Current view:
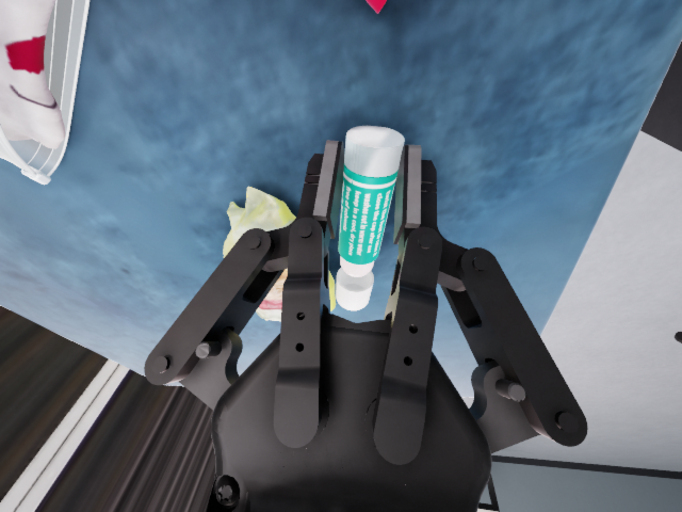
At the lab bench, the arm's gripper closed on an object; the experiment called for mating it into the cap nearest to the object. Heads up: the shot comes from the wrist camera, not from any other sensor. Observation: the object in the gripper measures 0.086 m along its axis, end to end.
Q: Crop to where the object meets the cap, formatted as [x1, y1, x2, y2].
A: [250, 140, 450, 340]
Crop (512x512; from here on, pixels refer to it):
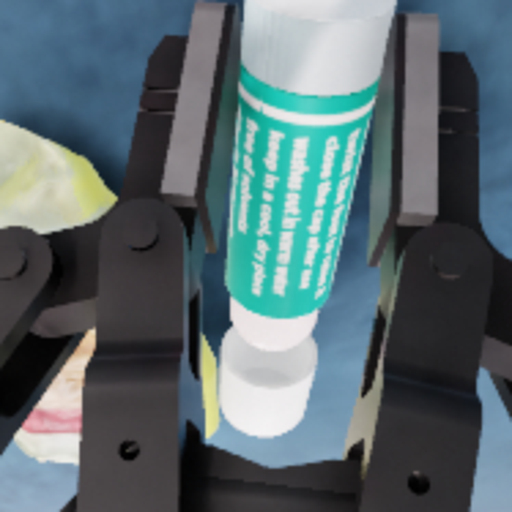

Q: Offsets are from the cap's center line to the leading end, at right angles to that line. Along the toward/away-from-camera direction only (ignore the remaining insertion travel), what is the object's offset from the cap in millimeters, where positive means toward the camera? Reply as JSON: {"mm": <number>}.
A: {"mm": -1.9}

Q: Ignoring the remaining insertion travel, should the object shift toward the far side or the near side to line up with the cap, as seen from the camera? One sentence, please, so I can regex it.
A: It should shift toward the near side.

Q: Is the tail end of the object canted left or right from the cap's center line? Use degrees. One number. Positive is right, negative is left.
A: 1

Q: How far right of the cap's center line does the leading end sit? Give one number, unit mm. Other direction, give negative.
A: -0.3

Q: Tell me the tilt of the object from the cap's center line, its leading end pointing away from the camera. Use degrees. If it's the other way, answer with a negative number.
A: 0
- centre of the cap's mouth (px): (269, 349)
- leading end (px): (271, 324)
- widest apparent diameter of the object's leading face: 72 px
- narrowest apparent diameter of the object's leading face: 53 px
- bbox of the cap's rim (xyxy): [227, 318, 310, 383]
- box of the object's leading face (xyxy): [235, 298, 307, 351]
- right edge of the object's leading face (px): (307, 329)
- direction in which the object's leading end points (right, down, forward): [-0.06, 0.70, 0.72]
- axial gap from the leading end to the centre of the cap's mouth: 8.2 mm
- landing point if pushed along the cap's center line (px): (268, 344)
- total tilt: 1°
